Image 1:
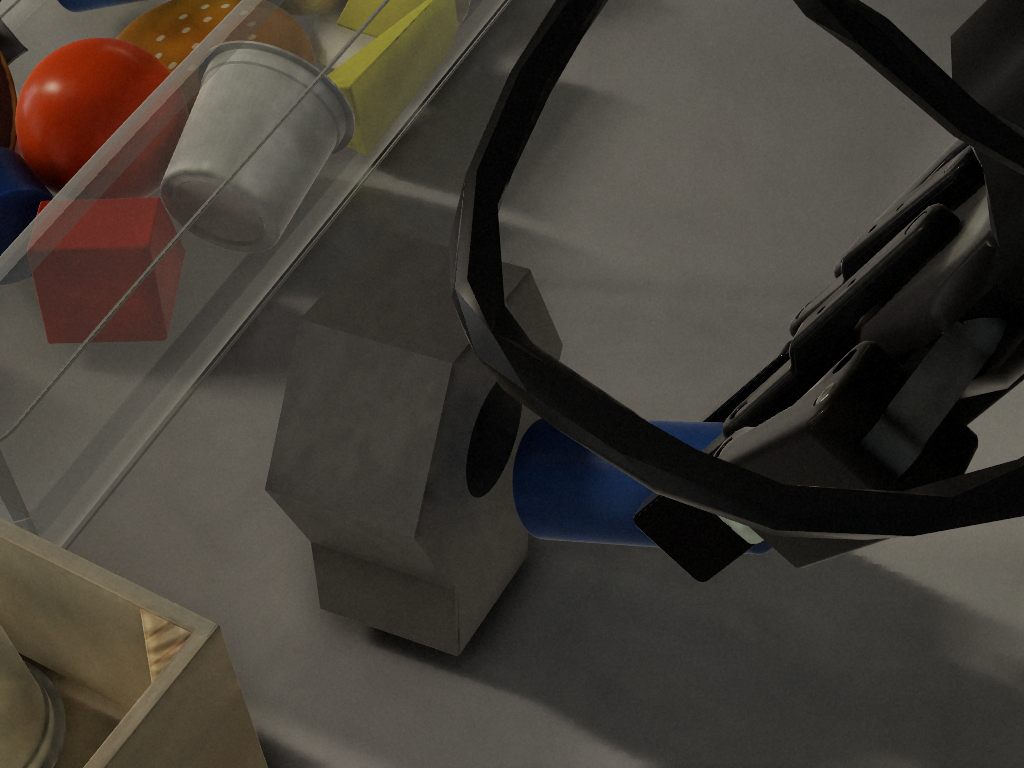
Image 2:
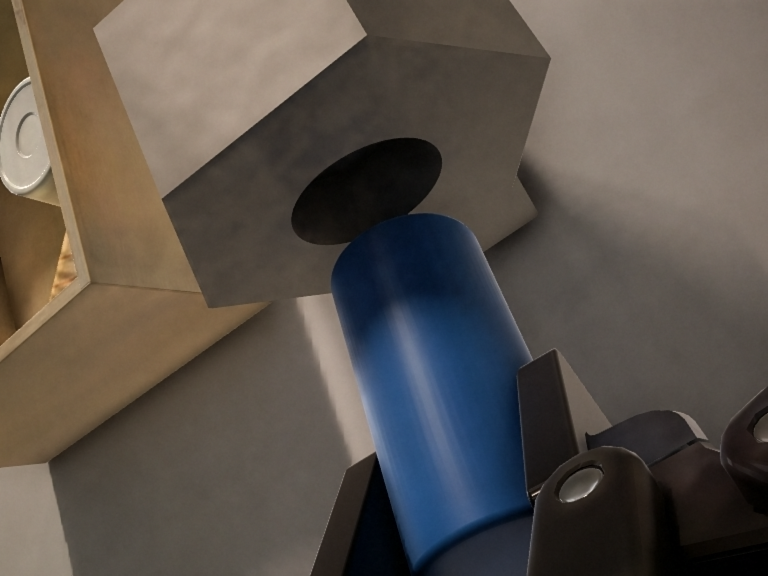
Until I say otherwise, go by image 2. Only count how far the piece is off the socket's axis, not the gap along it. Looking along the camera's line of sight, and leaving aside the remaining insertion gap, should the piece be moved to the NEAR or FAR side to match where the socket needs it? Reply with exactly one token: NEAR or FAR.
NEAR
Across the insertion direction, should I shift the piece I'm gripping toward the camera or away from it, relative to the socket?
I should shift it toward the camera.
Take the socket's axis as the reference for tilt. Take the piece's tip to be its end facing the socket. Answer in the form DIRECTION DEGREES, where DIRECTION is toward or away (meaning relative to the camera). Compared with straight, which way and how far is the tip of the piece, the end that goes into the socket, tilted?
away 17
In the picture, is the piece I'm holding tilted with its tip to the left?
No
